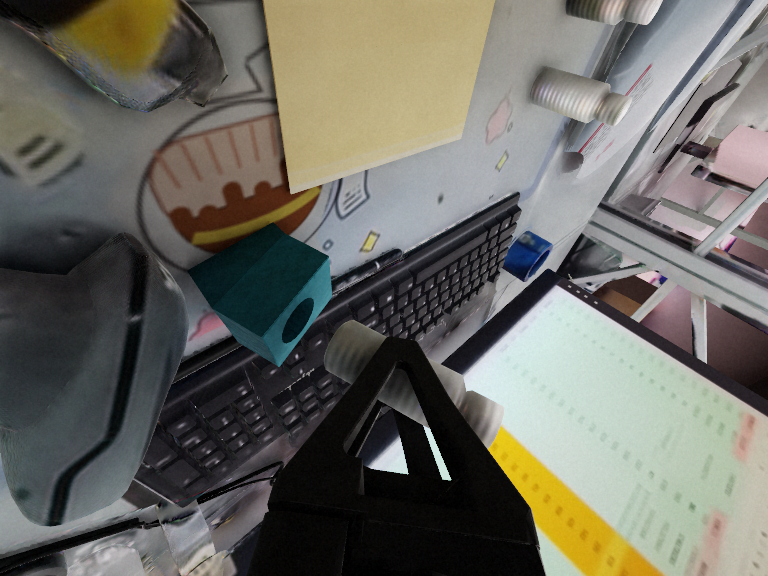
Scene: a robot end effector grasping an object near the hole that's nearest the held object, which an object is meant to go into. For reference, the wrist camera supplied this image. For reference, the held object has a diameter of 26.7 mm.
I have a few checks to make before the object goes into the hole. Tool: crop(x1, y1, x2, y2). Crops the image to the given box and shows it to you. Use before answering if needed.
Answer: crop(190, 196, 570, 576)
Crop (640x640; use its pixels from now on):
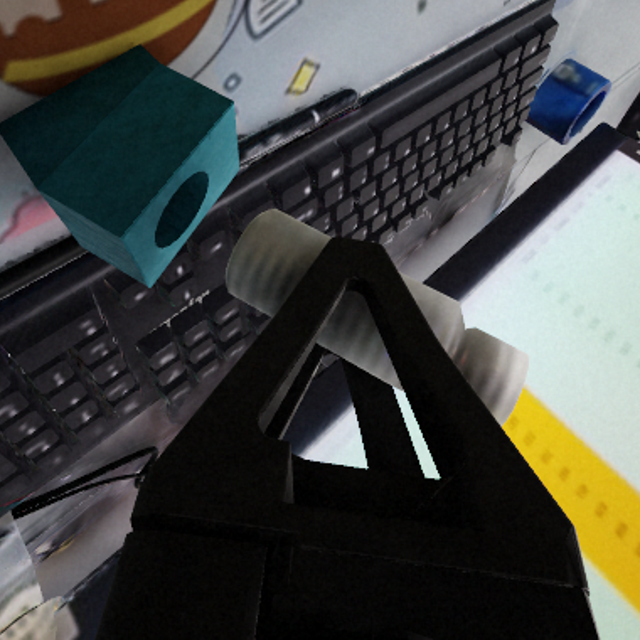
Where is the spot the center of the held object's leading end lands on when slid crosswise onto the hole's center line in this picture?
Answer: (256,251)
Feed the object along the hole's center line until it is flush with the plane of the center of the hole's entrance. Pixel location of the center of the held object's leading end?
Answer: (169,203)
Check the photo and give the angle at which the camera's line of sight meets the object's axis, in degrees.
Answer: 73
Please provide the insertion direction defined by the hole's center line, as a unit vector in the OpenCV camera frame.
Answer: [-0.87, -0.45, 0.18]
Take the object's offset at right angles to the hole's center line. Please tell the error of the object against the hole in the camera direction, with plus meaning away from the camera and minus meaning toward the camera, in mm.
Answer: -12.2 mm
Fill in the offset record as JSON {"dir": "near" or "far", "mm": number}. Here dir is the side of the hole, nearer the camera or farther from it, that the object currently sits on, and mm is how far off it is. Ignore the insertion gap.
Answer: {"dir": "near", "mm": 12.2}
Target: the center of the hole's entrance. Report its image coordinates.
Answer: (183,209)
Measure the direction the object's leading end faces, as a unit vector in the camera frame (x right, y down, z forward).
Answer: [-0.88, -0.41, 0.25]
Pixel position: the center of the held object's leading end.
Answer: (248,247)
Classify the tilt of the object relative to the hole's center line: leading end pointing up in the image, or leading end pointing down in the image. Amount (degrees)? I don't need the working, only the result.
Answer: 1° down
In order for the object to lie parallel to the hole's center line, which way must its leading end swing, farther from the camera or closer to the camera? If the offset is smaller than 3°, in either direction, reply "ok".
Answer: closer
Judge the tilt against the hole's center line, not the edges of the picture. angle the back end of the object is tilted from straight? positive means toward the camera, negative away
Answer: +5°
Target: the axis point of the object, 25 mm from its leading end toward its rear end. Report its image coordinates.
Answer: (324,288)
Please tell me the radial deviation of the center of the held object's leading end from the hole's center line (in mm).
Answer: 12.2
